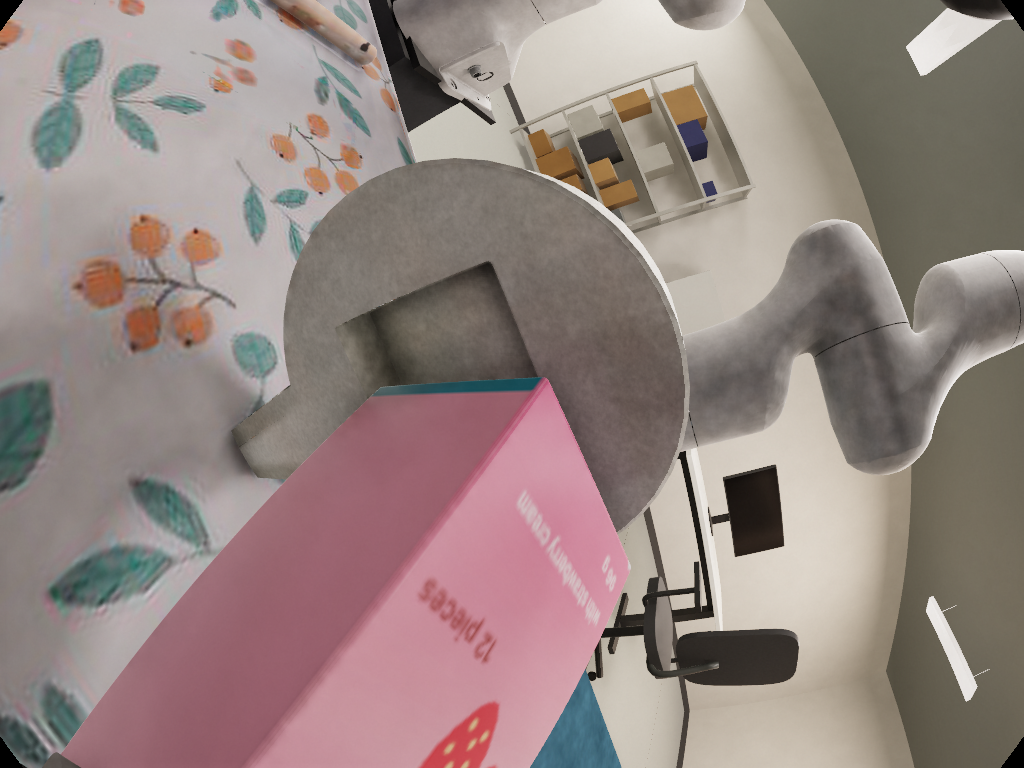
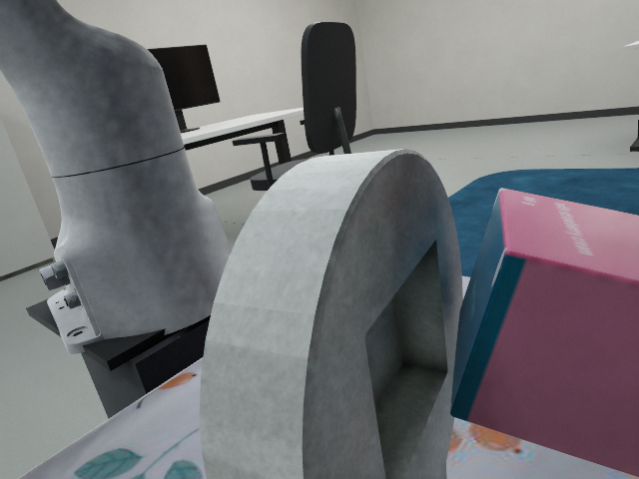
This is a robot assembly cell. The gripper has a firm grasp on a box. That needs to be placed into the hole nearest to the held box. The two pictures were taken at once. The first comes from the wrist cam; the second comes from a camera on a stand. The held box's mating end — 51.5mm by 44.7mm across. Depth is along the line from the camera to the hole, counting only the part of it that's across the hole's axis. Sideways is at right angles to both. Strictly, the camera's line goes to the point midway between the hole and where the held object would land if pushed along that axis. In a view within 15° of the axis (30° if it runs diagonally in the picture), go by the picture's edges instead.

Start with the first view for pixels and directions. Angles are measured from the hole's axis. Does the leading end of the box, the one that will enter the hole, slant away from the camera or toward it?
toward
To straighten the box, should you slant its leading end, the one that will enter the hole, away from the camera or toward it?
away
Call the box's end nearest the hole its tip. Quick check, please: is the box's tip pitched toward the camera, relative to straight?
Yes
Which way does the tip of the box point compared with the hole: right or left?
Right
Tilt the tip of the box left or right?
Left
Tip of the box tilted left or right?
Right
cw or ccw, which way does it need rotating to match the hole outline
ccw
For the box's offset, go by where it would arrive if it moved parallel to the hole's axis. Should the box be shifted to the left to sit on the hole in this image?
Yes
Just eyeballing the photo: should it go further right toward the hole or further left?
It should go further left.
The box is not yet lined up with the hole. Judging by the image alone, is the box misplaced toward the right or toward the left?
Toward the right
